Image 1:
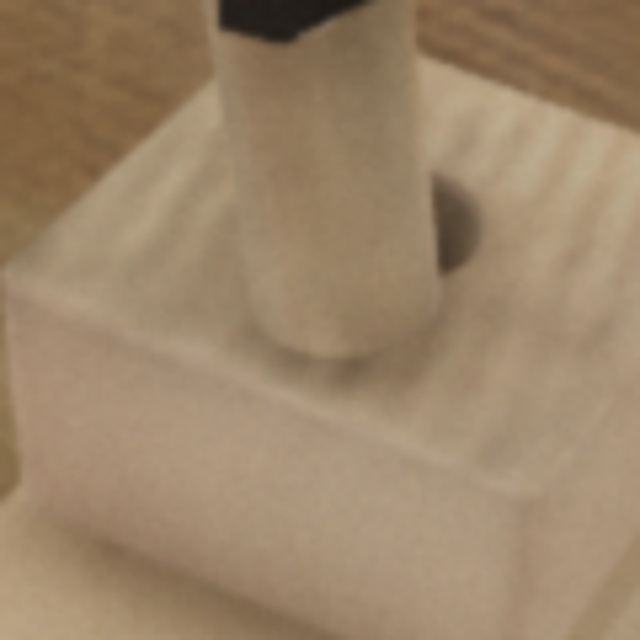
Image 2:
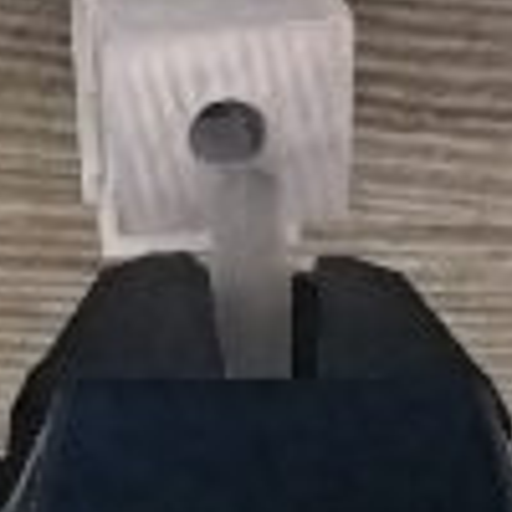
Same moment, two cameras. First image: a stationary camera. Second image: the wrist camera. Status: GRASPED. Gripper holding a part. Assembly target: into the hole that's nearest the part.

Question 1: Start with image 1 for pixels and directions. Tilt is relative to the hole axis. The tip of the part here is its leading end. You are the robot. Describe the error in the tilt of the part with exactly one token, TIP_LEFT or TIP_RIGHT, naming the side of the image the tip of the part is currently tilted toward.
TIP_RIGHT

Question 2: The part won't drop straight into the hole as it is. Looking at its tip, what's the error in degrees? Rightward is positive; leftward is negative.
+7°

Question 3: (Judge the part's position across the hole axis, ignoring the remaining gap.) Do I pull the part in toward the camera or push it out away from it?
Push it out away from the camera, 8.6 mm.

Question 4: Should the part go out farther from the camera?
Yes

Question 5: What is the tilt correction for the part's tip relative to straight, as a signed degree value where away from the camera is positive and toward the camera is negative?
+3°

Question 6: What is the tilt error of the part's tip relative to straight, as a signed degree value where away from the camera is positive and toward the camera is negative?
-3°

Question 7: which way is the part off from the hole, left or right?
left

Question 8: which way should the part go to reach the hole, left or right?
right
